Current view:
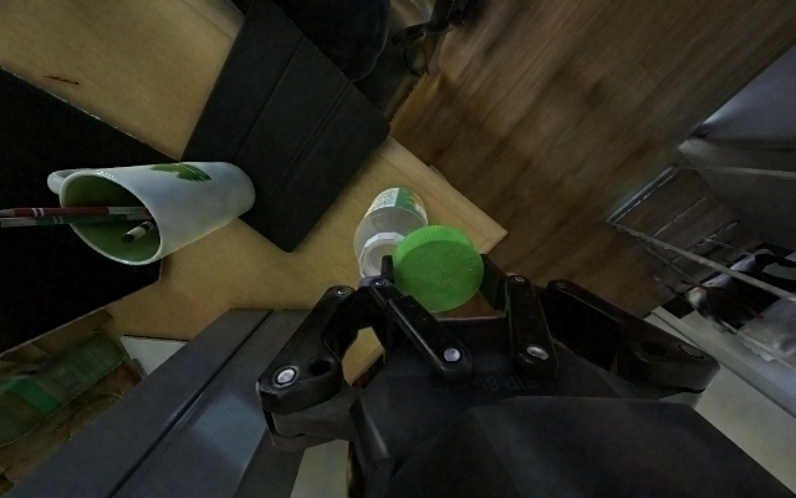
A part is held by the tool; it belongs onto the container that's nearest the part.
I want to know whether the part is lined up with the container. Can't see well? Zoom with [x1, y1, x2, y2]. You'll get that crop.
[330, 100, 580, 350]
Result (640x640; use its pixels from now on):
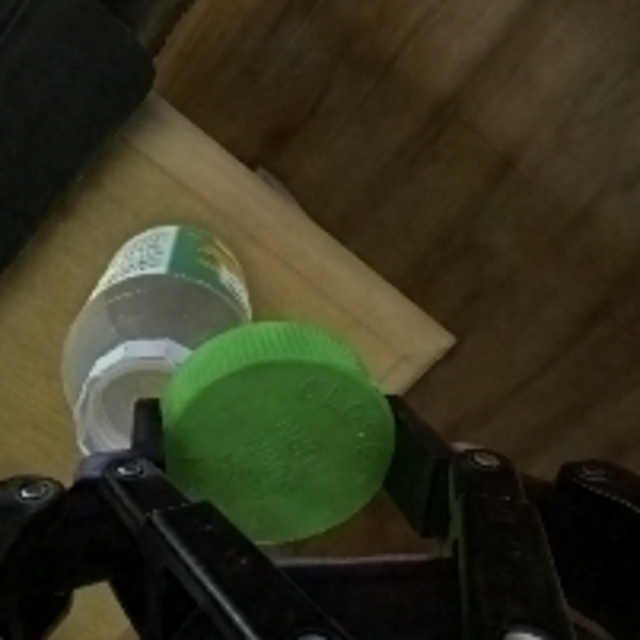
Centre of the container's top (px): (150, 426)
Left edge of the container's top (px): (72, 423)
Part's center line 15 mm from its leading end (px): (275, 452)
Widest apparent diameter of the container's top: 155 px
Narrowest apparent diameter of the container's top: 133 px
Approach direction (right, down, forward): [0.06, -0.42, 0.90]
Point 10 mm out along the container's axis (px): (147, 441)
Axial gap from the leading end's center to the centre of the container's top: 33 mm
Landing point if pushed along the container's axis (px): (257, 369)
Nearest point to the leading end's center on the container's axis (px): (139, 481)
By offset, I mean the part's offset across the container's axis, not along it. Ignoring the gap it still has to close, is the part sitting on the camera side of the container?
Yes
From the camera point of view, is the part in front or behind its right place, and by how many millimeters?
In front, 22 mm
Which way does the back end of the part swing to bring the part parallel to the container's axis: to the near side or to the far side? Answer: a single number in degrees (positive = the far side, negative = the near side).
-7
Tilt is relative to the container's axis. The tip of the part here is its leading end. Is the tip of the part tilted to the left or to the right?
The tip is tilted to the left.
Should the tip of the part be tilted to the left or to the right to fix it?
The tip should be tilted to the right.
